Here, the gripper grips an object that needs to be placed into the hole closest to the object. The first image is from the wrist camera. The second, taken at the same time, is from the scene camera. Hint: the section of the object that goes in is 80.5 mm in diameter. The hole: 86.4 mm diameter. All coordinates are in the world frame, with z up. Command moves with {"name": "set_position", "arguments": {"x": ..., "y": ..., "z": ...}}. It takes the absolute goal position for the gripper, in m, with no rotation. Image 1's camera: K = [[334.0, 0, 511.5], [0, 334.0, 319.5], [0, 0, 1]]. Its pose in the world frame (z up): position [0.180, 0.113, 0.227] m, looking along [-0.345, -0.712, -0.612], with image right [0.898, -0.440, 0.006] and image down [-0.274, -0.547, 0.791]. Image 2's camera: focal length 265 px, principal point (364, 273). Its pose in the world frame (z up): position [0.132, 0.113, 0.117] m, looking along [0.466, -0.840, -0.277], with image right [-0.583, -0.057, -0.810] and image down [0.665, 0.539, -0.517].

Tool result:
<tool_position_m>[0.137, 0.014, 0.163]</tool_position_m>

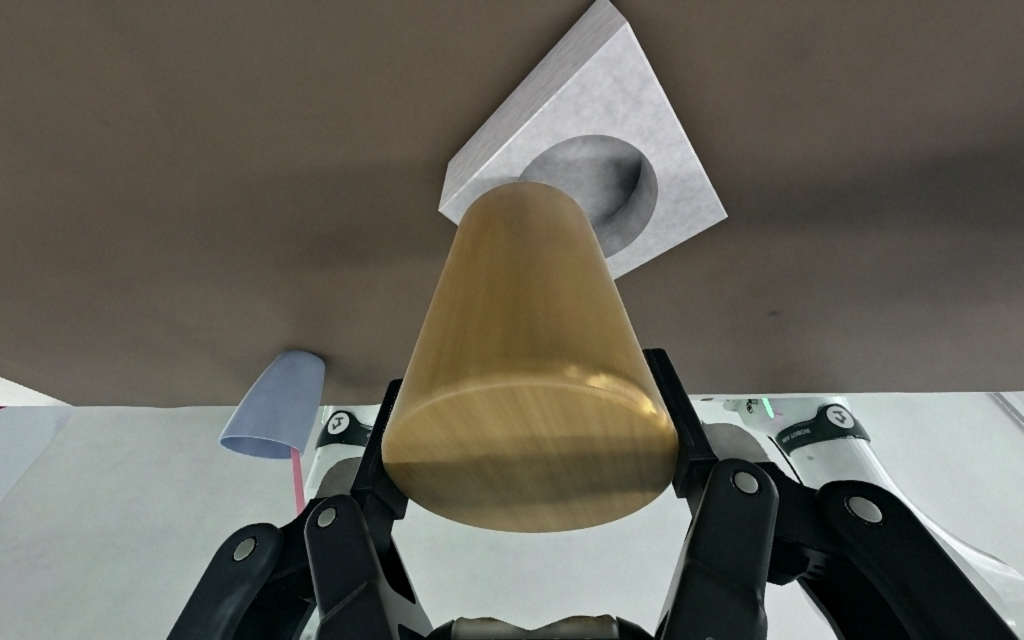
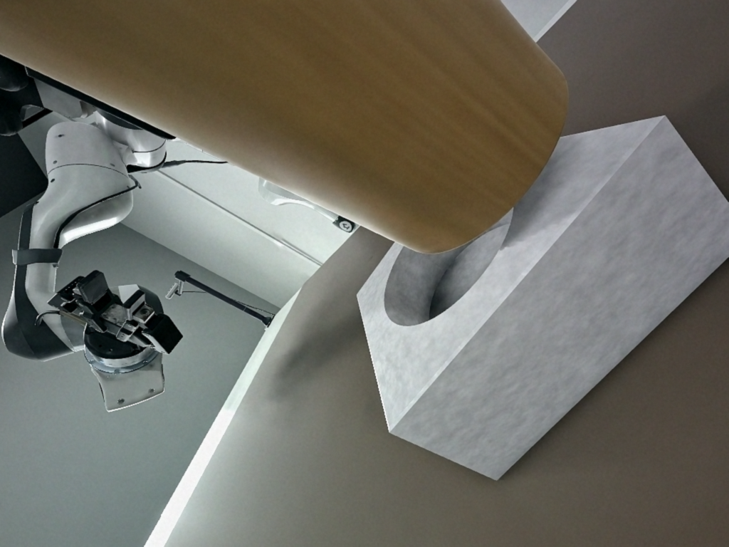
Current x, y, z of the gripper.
[0.137, 0.014, 0.163]

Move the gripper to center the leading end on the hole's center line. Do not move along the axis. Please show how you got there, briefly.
Now at [0.137, 0.014, 0.163]
Move by [0.036, -0.004, 0.000]
x: 0.137 + 0.036 = 0.173
y: 0.014 - 0.004 = 0.010
z: 0.163 + 0.000 = 0.163
=> {"name": "set_position", "arguments": {"x": 0.173, "y": 0.010, "z": 0.163}}
